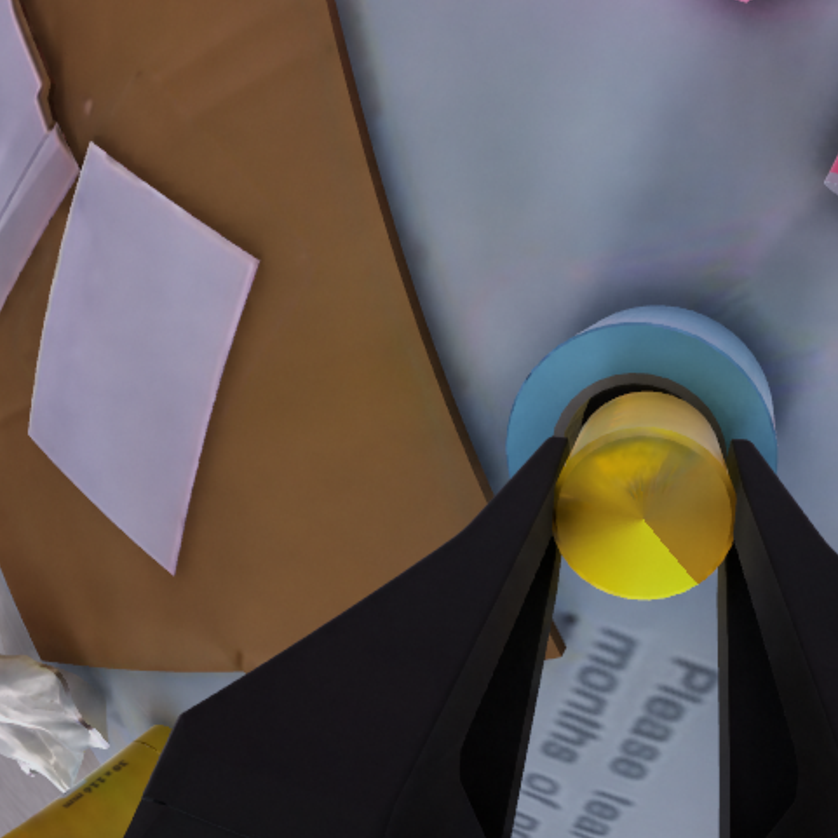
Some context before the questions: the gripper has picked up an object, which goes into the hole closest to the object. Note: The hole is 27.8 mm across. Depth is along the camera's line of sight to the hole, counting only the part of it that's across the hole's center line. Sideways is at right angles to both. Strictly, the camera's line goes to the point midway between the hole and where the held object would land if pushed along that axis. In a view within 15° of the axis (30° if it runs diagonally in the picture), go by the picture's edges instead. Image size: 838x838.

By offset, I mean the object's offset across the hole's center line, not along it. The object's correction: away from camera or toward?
Away from the camera.
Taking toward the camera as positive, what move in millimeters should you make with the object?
-1.0 mm
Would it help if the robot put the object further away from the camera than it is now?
Yes
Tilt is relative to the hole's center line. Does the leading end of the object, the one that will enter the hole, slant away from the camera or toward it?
away
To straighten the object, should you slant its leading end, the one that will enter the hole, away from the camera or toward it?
toward
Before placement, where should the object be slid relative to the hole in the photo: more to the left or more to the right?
It should be slid more to the left.
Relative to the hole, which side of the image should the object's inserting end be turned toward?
Right
